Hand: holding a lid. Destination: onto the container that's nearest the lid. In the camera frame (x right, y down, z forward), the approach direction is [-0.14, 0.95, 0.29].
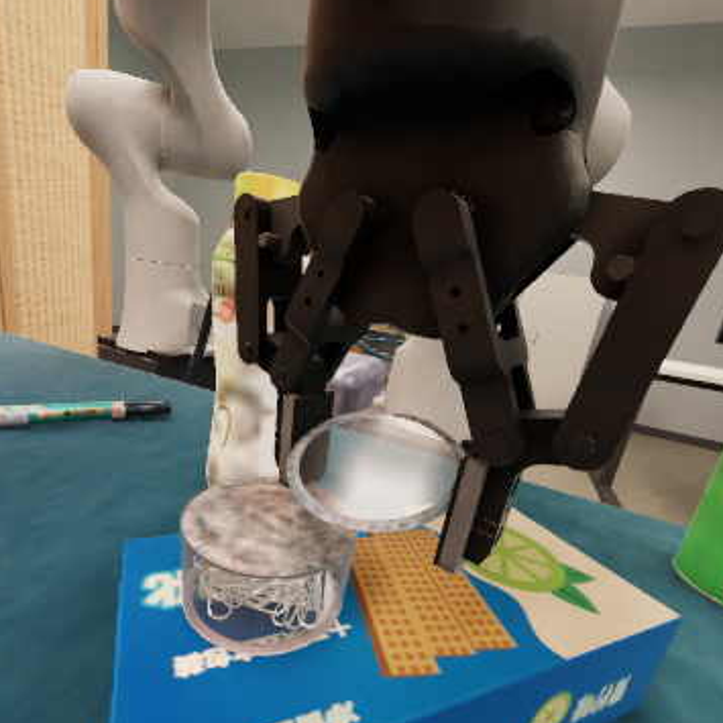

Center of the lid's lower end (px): [376, 472]
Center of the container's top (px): [273, 516]
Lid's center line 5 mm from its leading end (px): [376, 461]
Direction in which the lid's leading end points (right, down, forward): [0.06, 0.84, 0.54]
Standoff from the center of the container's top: 17 mm
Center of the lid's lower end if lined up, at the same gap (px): [278, 471]
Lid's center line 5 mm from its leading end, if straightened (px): [378, 459]
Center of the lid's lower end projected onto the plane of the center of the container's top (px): [368, 514]
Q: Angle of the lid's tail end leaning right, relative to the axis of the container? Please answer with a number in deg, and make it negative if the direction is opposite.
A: -10
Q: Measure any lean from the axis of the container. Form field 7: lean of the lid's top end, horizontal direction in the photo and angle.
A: Left, 10°
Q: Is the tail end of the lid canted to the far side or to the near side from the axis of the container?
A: Near side
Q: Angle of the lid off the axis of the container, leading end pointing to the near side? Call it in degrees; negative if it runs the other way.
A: -17
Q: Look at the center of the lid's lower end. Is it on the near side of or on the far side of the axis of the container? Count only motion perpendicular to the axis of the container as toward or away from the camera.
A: Far side
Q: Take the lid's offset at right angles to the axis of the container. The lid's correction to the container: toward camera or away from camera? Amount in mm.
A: Toward camera, 10 mm.
